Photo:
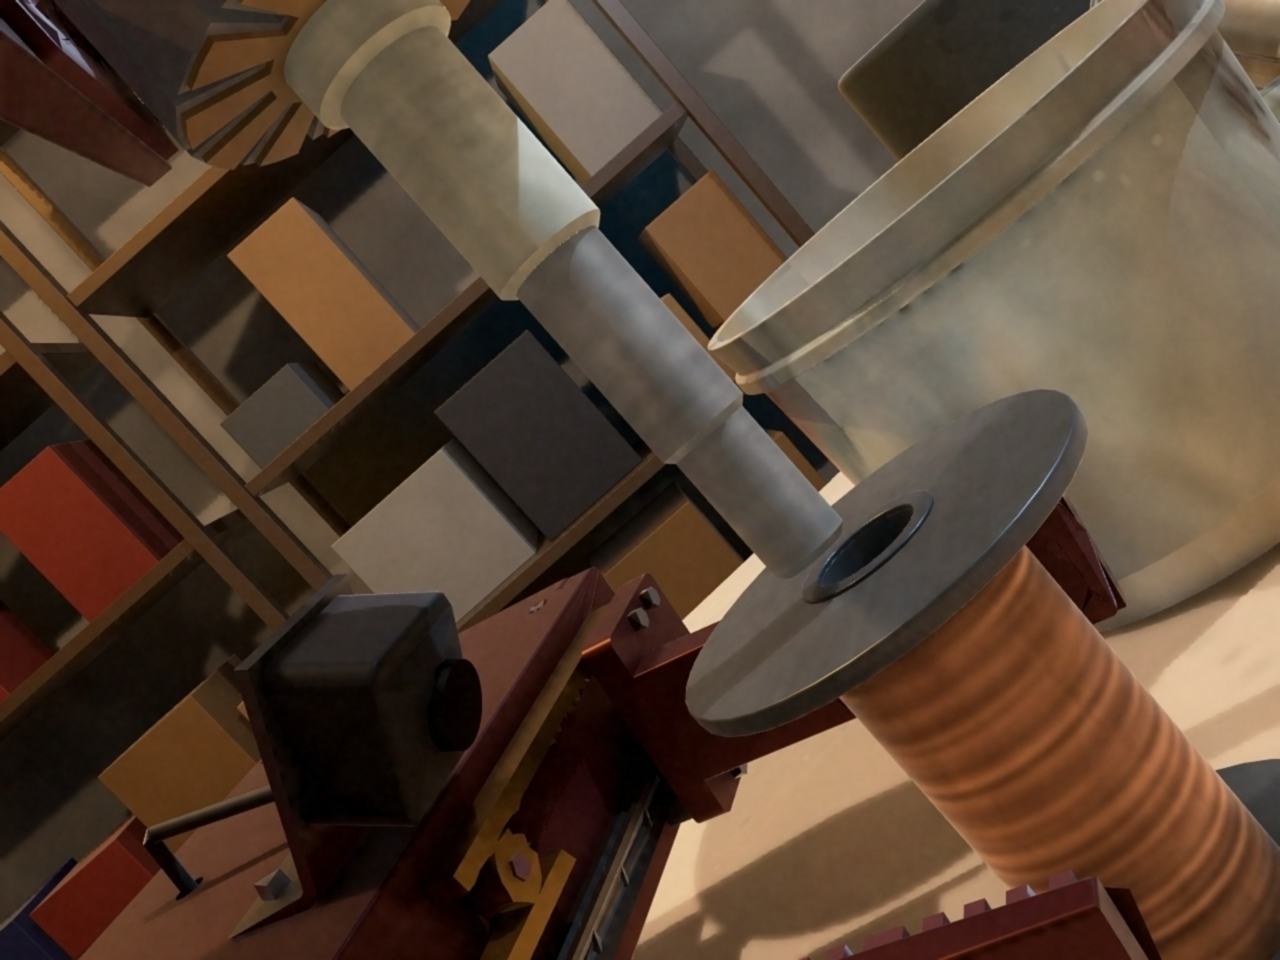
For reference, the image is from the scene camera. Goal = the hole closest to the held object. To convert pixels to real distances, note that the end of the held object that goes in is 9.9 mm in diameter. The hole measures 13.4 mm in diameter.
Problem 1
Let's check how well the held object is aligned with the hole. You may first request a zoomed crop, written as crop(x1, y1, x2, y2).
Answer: crop(580, 280, 960, 660)
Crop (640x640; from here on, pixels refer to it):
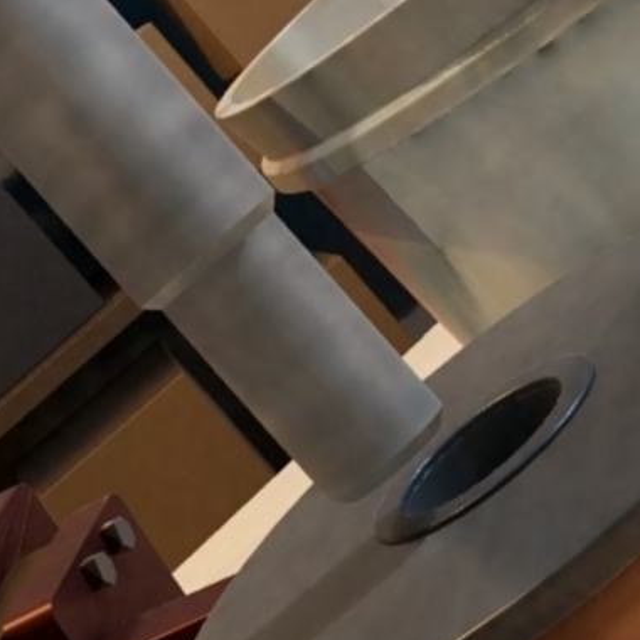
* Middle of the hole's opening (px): (479, 445)
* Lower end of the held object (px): (395, 463)
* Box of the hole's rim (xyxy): [401, 377, 560, 514]
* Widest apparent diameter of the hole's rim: 202 px
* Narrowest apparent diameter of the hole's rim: 55 px
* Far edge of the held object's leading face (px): (390, 455)
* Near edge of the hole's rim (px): (499, 466)
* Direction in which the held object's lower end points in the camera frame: [0.66, 0.75, -0.01]
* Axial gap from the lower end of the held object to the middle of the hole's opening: 3.5 mm
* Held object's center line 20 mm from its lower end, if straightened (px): (199, 239)
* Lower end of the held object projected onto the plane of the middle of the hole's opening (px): (428, 502)
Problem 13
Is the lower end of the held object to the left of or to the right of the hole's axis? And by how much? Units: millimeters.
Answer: Left, 5.0 mm
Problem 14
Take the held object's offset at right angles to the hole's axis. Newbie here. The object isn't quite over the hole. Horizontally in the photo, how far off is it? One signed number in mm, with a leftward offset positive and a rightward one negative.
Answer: +5.0 mm
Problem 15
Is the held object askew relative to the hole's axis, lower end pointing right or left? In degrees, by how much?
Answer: Right, 0.4°
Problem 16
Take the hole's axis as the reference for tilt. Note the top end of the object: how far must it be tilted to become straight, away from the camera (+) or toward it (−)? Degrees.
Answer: -7.2°
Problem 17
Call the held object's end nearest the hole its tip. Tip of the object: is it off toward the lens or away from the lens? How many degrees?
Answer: Toward the lens, 7.2°
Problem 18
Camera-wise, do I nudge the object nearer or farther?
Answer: farther
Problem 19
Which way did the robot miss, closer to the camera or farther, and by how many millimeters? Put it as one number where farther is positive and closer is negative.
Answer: -2.7 mm
